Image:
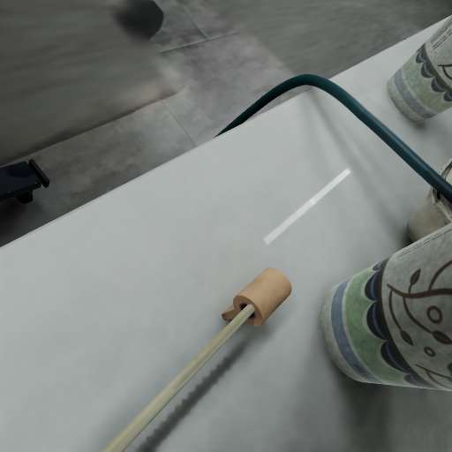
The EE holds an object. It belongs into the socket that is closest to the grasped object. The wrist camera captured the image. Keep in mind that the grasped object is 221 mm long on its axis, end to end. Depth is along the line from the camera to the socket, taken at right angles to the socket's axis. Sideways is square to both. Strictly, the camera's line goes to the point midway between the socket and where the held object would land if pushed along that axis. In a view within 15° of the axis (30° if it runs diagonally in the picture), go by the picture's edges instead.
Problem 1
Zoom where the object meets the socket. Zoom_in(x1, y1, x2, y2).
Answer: zoom_in(200, 250, 300, 350)
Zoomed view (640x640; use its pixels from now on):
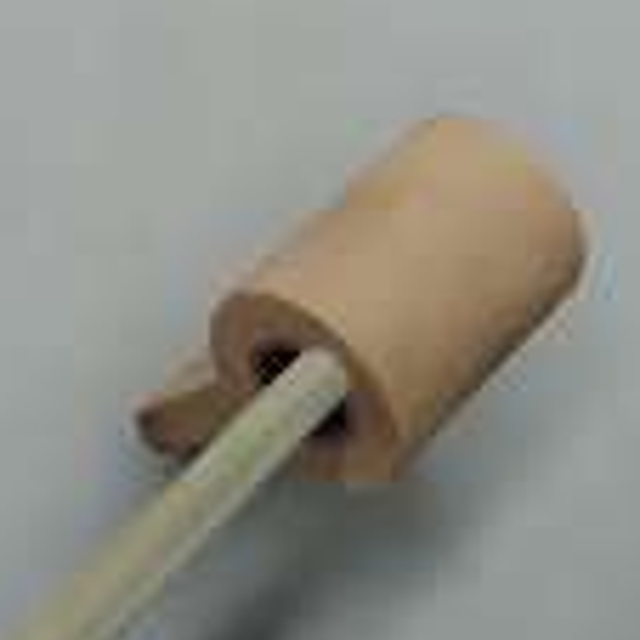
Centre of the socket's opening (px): x=301, y=392
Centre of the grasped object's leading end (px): x=331, y=366
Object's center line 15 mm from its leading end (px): x=189, y=513
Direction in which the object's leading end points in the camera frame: [0.65, -0.51, 0.57]
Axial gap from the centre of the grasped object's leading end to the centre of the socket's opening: 1 mm
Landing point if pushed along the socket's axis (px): x=342, y=355
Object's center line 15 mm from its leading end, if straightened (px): x=190, y=503
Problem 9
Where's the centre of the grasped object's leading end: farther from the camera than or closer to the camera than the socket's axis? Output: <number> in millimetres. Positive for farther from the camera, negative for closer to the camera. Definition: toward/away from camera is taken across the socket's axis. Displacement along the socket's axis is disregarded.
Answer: -7
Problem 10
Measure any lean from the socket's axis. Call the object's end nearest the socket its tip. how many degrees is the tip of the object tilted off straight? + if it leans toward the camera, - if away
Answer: +4°
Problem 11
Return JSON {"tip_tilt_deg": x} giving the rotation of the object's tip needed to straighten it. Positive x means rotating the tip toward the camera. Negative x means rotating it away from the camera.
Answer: {"tip_tilt_deg": -4}
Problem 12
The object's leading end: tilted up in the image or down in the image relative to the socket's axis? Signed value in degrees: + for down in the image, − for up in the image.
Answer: -1
